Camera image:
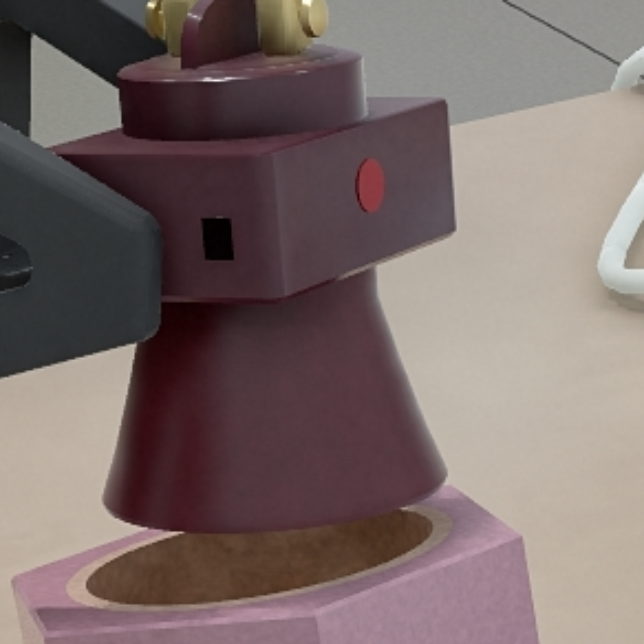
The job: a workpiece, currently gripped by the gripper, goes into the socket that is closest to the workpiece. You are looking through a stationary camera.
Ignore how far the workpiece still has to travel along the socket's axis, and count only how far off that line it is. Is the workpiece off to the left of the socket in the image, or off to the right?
It's off to the right.
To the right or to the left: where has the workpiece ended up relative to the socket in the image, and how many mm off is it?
To the right, 3.4 mm
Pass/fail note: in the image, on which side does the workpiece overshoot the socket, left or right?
Right
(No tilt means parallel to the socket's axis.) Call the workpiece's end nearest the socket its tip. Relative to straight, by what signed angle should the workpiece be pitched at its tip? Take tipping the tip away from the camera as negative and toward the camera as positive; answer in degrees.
+1.7°
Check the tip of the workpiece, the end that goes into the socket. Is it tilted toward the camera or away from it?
Away from it
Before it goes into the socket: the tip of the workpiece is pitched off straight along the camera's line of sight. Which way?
Away from the lens
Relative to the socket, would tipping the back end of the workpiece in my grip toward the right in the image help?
No
